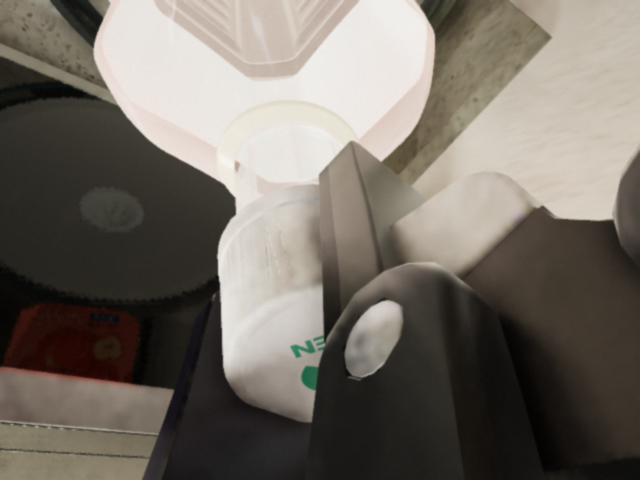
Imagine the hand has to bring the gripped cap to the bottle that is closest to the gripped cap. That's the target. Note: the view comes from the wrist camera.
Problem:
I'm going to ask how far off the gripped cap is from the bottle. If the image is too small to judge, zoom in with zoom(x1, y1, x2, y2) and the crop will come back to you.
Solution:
zoom(190, 90, 460, 360)
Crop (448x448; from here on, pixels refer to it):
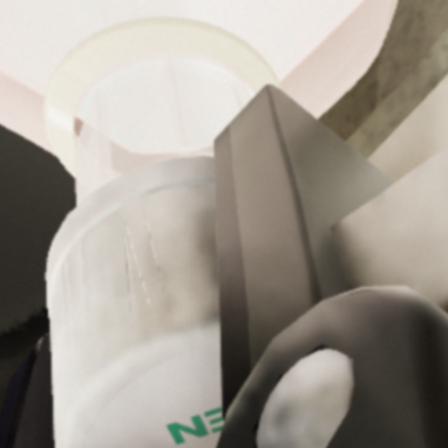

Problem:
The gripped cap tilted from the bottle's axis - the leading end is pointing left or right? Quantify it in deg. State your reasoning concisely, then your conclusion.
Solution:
Leading end at (196, 279)
10 mm back along its center line: (210, 346)
If it were straight, that would be at (208, 357)
The difference has a component of 3.1 px right
At about 10.38 px/mm, that's 3.1 / 10.38 = 0.3 mm
Its tail end leans asin(0.3 / 10) = 2° that way, so its leading end points left
Final answer: 2 degrees left

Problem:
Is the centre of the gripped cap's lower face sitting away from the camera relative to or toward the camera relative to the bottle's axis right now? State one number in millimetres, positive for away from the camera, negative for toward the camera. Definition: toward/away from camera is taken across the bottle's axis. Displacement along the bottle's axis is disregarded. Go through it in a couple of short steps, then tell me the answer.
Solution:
Leading end at (196, 279), bottle at (188, 232)
Gap along the axis ≈ 8.7 mm
Pushed straight on, it lands at (186, 222)
Its miss has a component of 10.5 px toward the camera
Scale that way ≈ 6.1 px/mm
Offset = 10.5 / 6.1 = 1.7 mm
Final answer: -1.7

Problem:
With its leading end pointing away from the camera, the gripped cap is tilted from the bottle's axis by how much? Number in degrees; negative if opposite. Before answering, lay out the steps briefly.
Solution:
If it were straight, the gripped cap would be seen about 49° from end-on
It's seen about 40° from end-on
Its tail end leans 49 - 40 = 9° toward the camera, so its leading end points away from the camera
Final answer: 9

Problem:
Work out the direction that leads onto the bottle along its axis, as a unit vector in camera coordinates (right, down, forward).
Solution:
[-0.14, -0.72, 0.68]

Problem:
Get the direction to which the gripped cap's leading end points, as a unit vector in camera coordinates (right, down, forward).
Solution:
[-0.16, -0.60, 0.78]
